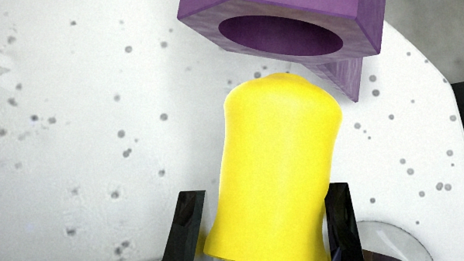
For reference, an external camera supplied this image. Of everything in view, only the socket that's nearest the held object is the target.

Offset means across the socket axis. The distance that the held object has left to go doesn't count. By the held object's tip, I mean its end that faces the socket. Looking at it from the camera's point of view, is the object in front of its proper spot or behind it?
behind

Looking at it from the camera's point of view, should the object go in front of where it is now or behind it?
front

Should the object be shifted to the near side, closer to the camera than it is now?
Yes

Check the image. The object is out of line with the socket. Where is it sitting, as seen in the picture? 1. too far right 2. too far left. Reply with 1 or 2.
1

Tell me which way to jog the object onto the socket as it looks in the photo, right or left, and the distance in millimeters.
Left, 3 millimeters
